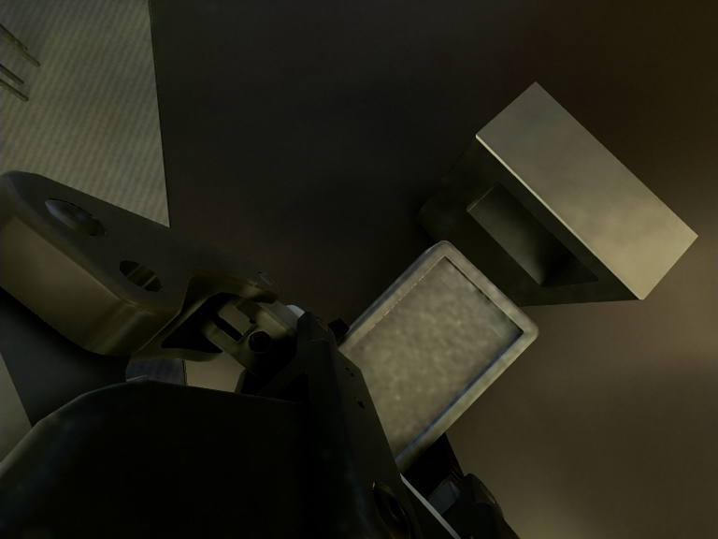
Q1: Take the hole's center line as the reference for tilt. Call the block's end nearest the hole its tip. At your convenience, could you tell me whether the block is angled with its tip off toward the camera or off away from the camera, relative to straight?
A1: Toward
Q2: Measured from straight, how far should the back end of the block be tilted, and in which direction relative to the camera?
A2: 8°, toward the camera
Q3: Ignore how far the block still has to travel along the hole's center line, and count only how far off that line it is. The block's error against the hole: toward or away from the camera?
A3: Away
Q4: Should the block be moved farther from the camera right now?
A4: No
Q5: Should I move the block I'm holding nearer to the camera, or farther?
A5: I should move it nearer.
